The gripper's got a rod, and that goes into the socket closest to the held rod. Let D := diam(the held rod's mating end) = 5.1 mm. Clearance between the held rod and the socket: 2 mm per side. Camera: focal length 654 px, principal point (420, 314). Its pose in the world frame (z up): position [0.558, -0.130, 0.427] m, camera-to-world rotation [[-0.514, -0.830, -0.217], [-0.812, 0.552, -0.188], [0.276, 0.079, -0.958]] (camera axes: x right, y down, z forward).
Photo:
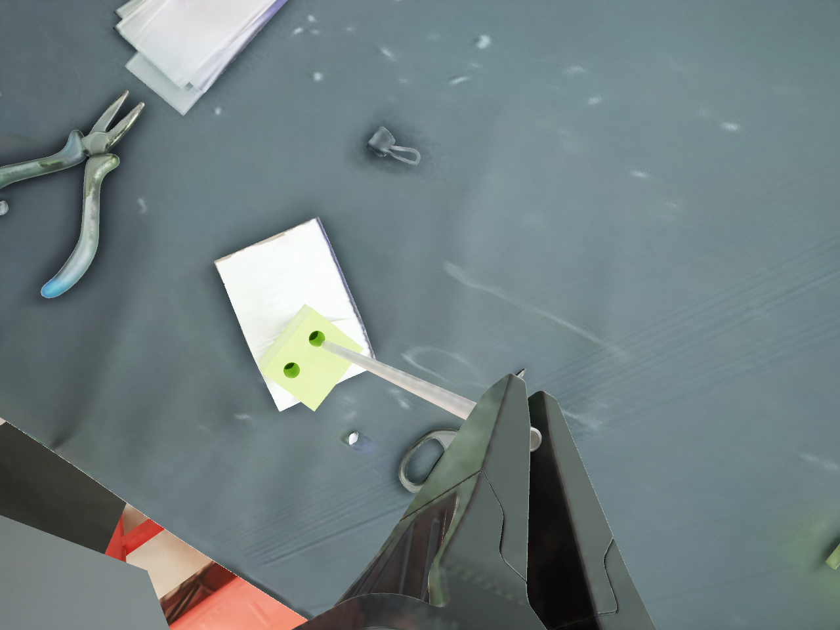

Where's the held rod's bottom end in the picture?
(325, 344)

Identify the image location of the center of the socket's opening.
(317, 338)

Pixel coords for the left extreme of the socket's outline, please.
(308, 339)

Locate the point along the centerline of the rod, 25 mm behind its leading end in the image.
(334, 349)

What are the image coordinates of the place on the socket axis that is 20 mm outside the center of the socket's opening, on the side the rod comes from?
(321, 343)

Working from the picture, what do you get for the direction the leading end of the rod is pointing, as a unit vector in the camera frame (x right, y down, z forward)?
[-0.32, -0.04, 0.95]

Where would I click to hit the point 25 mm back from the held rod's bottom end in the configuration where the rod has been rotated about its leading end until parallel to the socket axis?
(332, 351)

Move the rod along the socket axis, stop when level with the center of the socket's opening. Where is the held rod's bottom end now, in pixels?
(322, 342)

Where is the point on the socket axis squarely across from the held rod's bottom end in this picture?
(319, 341)

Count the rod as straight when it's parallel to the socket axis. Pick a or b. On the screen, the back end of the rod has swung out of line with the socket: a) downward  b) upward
b

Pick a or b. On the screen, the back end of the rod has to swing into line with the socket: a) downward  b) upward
a

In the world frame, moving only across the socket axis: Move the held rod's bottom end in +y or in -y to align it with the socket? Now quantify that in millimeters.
1.6 mm +y

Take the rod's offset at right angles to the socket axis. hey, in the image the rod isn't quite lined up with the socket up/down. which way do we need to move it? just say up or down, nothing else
up

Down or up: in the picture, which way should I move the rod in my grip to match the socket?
up

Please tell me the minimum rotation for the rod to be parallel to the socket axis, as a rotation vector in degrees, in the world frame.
[-3, 0, 0]

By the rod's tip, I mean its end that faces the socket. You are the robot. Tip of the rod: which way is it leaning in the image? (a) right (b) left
b

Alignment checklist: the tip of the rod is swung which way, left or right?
left

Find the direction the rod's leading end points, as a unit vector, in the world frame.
[-0.01, 0.06, -1.00]
